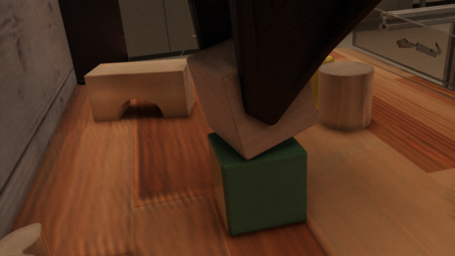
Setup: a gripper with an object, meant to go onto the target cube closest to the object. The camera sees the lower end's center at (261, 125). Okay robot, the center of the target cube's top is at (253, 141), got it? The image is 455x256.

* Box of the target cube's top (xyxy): [206, 120, 309, 167]
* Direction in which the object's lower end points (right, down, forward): [0.25, 0.83, 0.50]
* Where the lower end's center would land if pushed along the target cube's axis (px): (261, 135)
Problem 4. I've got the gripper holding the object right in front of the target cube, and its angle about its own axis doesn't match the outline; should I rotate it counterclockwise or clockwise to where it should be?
Rotate it 13° clockwise.
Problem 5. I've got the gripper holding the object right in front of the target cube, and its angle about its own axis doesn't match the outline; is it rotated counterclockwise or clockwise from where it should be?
It's rotated 13° counterclockwise from where it should be.
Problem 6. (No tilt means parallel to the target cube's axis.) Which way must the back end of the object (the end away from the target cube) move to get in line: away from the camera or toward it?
Away from the camera
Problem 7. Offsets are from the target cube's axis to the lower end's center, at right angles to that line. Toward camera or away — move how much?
4.3 mm toward the camera.
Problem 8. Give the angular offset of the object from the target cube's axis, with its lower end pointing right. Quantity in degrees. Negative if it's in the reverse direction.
10
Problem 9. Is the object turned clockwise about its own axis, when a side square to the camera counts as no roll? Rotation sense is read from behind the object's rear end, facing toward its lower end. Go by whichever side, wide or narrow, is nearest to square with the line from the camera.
No
